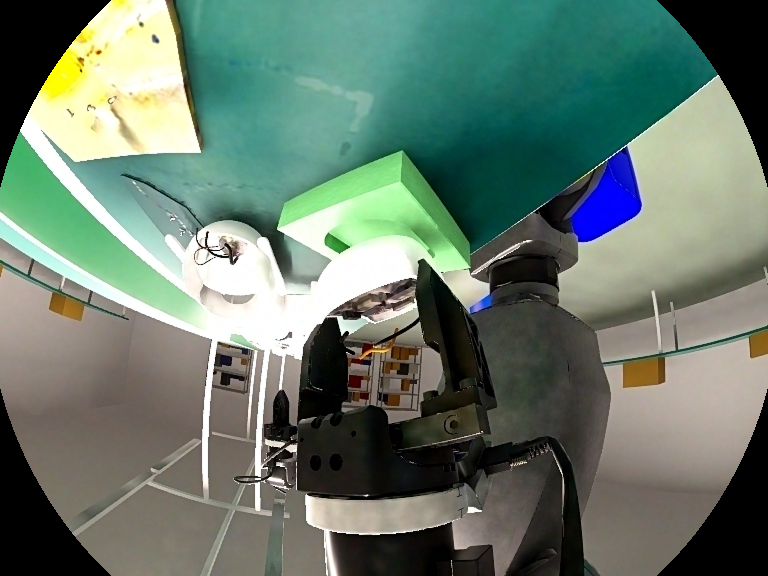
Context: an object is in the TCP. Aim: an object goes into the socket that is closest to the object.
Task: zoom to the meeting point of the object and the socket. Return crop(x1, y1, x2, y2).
crop(180, 110, 440, 370)
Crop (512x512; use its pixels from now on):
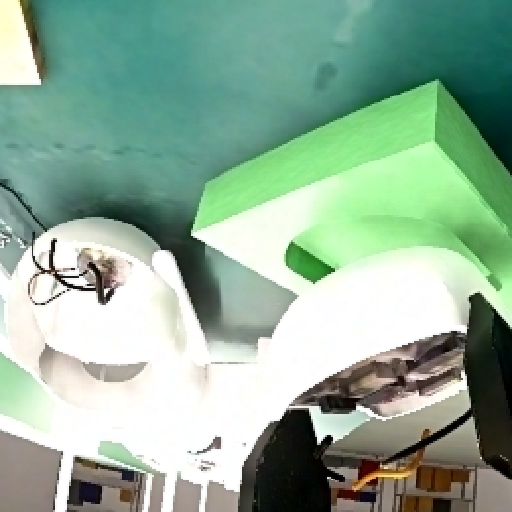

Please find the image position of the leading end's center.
(377, 300)

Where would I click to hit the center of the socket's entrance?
(394, 274)

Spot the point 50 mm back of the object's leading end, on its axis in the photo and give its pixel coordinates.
(432, 453)

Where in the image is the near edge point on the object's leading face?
(379, 250)

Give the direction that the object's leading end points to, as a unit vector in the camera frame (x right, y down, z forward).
[-0.33, -0.90, 0.30]

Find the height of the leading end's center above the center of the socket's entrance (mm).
21.4 mm

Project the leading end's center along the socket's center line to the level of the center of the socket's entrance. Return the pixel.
(383, 240)

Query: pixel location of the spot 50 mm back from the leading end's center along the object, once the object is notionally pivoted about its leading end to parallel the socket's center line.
(360, 461)

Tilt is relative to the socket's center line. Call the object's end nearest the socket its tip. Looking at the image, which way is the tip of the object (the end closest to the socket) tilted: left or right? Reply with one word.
left

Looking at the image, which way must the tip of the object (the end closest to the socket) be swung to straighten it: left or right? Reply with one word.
right

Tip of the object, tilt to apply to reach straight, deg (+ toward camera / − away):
2°

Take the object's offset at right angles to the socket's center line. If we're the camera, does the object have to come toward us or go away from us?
away from us

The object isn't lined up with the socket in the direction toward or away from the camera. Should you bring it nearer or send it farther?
Farther
